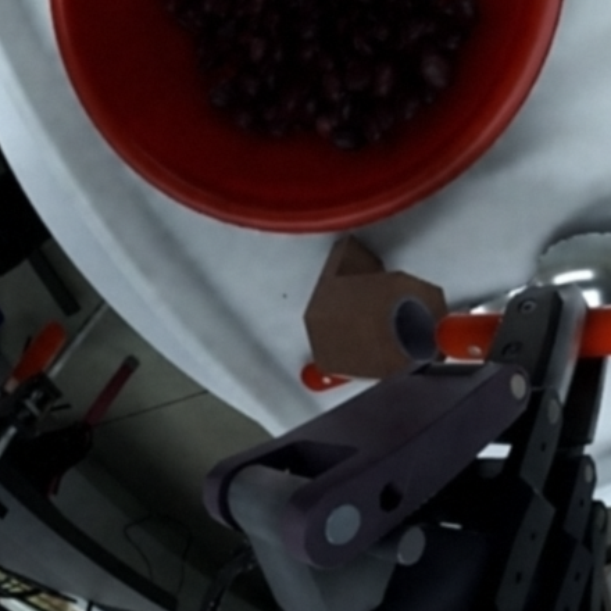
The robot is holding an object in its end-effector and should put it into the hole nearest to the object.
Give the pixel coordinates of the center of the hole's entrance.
(416, 331)
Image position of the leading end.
(439, 338)
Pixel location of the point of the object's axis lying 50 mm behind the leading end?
(577, 333)
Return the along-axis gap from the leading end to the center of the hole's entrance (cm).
0.26 cm
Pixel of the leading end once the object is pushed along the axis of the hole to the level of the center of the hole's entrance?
(433, 338)
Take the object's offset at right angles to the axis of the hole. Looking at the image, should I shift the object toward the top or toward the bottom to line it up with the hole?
Shift it toward the top of the image.
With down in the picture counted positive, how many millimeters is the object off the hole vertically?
2.3 mm
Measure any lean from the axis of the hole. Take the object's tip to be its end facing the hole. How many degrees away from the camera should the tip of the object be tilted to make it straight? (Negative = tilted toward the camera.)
4°
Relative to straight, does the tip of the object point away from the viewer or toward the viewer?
toward
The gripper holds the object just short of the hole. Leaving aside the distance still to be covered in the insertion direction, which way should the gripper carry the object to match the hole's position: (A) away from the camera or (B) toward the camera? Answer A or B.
B
